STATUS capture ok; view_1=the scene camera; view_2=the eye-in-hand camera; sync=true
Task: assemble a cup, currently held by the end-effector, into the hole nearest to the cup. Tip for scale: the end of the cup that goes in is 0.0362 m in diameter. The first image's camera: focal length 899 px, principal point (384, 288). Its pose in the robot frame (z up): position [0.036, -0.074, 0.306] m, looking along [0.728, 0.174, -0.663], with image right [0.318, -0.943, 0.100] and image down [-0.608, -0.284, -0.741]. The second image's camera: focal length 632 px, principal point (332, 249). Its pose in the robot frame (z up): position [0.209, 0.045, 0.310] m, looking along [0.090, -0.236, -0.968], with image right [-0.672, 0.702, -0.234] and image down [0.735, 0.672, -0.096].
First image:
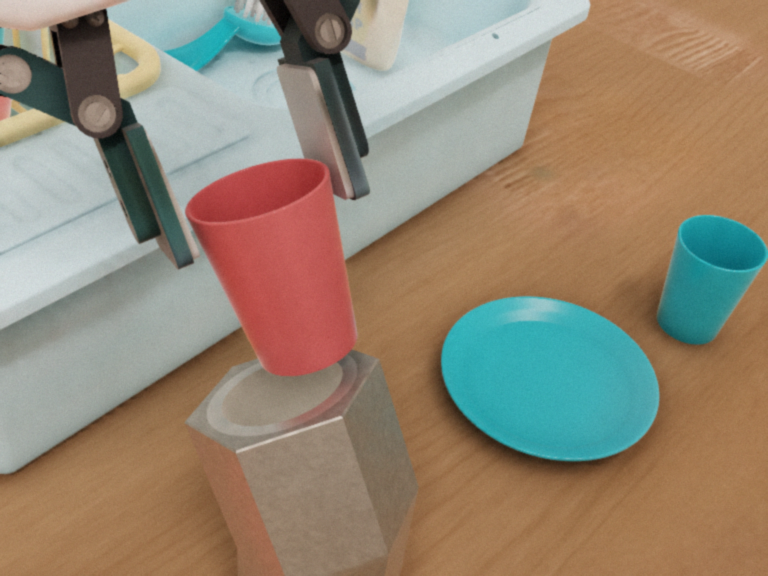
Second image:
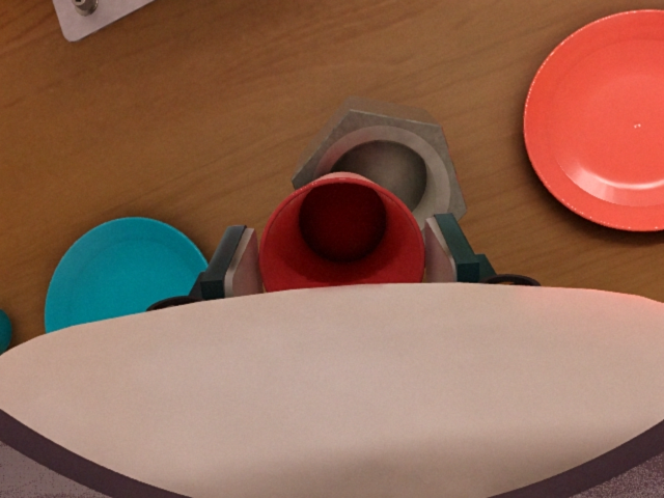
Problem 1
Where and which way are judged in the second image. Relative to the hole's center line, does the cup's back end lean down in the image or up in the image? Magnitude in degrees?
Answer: Up, 4.7°

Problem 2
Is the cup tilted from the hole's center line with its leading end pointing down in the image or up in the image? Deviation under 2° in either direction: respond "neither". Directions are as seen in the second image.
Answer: Down

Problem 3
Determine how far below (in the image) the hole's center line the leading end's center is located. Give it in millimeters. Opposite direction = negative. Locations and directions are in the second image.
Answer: 6.1

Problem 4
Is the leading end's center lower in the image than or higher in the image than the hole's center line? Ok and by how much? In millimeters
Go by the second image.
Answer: Lower, 6.1 mm
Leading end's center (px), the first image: (308, 346)
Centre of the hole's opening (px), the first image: (282, 389)
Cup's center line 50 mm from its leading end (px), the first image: (260, 199)
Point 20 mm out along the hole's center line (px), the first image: (261, 331)
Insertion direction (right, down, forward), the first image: [0.26, 0.88, 0.39]
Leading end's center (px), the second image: (342, 218)
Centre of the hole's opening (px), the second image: (380, 195)
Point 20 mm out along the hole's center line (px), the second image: (383, 211)
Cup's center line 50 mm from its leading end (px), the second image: (342, 257)
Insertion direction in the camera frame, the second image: [0.02, -0.32, 0.95]
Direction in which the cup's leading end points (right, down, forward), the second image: [0.02, -0.24, 0.97]
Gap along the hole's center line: 6.8 mm
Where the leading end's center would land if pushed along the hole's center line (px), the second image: (342, 213)
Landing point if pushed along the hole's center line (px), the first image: (315, 365)

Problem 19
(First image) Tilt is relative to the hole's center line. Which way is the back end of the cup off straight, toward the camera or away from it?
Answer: Toward the camera, by 4.7°.
